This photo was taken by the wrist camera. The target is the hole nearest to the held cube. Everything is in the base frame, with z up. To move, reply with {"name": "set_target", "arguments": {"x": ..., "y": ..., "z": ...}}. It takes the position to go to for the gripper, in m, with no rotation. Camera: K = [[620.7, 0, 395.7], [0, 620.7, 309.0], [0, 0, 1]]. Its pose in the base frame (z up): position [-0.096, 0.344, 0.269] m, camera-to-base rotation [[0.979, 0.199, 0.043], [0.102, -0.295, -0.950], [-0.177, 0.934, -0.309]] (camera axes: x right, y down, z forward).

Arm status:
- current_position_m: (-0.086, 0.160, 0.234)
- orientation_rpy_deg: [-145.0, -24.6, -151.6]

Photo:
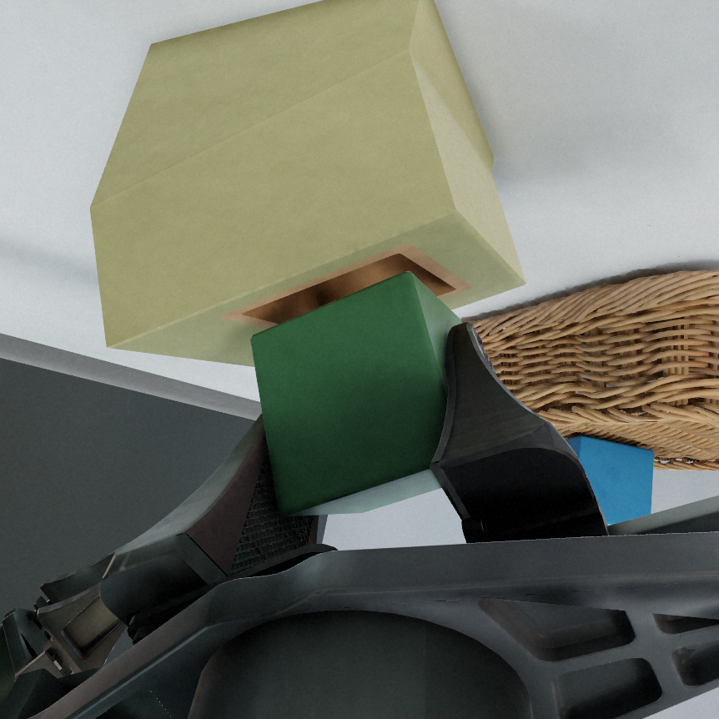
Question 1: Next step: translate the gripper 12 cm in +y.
{"name": "set_target", "arguments": {"x": -0.086, "y": 0.280, "z": 0.234}}

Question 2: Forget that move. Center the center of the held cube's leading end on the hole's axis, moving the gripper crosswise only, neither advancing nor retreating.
{"name": "set_target", "arguments": {"x": -0.086, "y": 0.158, "z": 0.234}}

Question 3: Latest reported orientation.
[-145.0, -24.6, -151.6]
